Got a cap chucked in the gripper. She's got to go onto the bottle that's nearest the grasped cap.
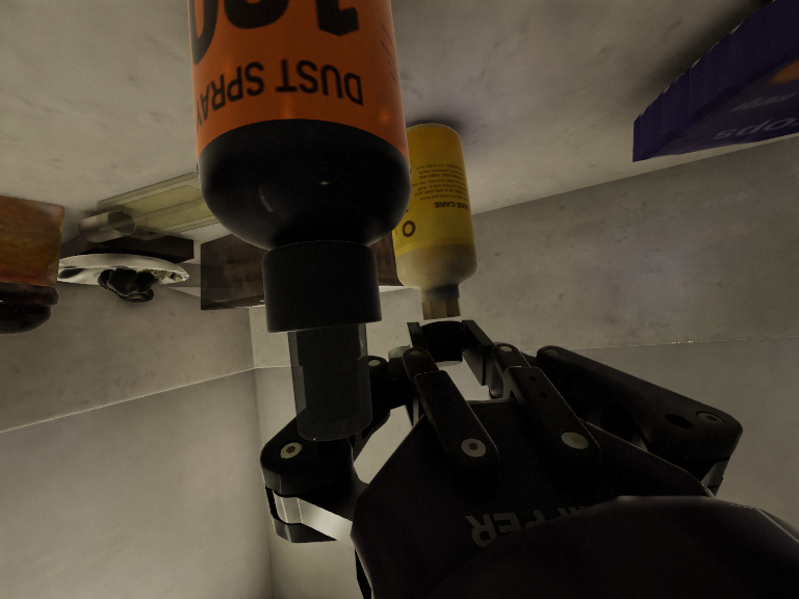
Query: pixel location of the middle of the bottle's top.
[442, 317]

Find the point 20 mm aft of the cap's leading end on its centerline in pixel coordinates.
[445, 362]

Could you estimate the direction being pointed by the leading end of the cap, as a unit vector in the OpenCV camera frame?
[-0.07, -0.92, 0.38]

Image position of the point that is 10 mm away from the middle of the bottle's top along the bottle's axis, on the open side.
[444, 335]

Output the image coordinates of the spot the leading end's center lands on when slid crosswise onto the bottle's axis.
[443, 327]

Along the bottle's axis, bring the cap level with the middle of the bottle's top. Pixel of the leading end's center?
[439, 318]

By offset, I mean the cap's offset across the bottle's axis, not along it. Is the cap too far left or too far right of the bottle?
left

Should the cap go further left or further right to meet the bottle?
right

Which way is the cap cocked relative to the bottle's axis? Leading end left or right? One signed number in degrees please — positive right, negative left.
0

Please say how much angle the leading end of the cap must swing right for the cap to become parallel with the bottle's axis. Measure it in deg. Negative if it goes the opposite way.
0

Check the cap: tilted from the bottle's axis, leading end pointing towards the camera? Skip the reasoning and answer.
no

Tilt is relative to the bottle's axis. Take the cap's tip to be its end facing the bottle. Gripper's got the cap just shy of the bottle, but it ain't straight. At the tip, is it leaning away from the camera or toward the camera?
Away
